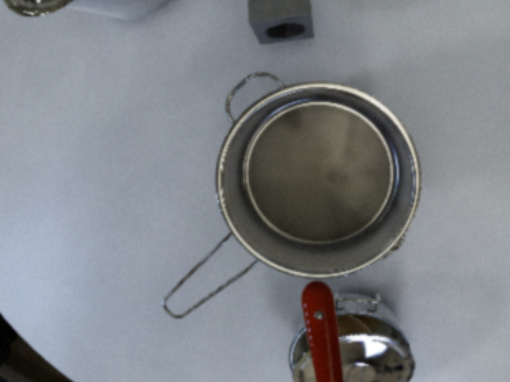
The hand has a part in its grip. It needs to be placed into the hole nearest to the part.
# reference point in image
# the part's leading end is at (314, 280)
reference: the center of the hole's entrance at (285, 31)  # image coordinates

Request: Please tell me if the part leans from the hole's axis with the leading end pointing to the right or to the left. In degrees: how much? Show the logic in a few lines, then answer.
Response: Leading end at (314, 280)
50 mm back along its center line: (328, 368)
If it were straight, that would be at (322, 366)
The difference has a component of 5.6 px to the right
At about 1.75 px/mm, that's 5.6 / 1.75 = 3.2 mm
Its tail end leans asin(3.2 / 50) = 4° that way, so its leading end points to the left
Answer: left, 4 degrees
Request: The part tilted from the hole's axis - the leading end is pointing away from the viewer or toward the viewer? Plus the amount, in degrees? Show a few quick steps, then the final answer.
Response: Leading end at (314, 280)
50 mm back along its center line: (328, 368)
If it were straight, that would be at (322, 366)
The difference has a component of 2.4 px toward the viewer
At about 0.73 px/mm, that's 2.4 / 0.73 = 3.3 mm
Its tail end leans asin(3.3 / 50) = 4° that way, so its leading end points away from the viewer
Answer: away, 4 degrees
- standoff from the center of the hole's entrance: 143.0 mm
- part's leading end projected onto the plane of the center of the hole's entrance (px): (293, 28)
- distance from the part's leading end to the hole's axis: 4.9 mm
